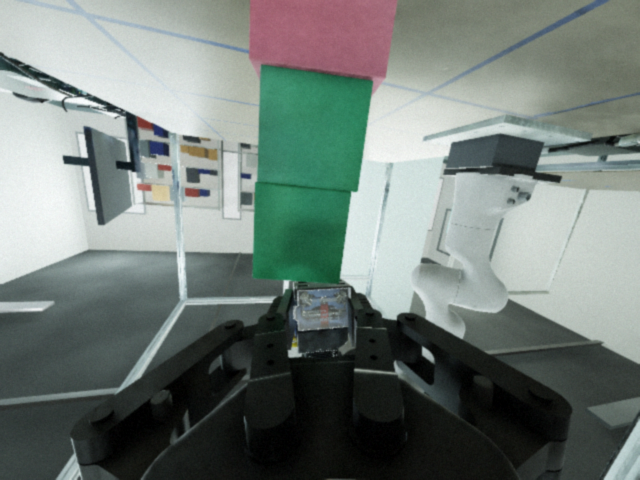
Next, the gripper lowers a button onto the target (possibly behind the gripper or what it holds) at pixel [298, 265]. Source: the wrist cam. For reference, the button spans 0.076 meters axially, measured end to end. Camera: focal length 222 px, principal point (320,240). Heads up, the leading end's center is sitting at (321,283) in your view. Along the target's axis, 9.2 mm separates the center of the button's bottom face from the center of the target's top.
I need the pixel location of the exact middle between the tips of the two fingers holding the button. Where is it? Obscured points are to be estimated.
(319,304)

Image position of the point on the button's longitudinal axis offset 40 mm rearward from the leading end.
(322,344)

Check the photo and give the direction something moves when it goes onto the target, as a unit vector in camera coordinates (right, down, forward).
[0.10, -0.96, -0.25]

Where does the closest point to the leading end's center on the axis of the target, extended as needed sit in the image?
(297,278)

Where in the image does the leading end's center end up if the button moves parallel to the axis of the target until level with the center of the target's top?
(322,269)

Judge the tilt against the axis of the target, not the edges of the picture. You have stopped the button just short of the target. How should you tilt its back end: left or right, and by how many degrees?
Left, 7°

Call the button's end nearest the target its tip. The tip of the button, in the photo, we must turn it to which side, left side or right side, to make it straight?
right

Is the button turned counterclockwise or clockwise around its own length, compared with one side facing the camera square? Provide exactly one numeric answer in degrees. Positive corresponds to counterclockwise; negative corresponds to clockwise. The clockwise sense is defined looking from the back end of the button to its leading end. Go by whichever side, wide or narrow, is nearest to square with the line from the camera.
-8

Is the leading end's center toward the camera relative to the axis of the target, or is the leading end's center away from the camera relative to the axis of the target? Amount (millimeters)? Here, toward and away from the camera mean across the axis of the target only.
Toward, 4 mm

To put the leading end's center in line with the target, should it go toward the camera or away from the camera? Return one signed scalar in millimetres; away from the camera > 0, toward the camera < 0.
4

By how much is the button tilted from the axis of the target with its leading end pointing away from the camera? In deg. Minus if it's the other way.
14

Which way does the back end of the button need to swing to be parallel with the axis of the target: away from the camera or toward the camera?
Away

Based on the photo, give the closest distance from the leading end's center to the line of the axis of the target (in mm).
16 mm
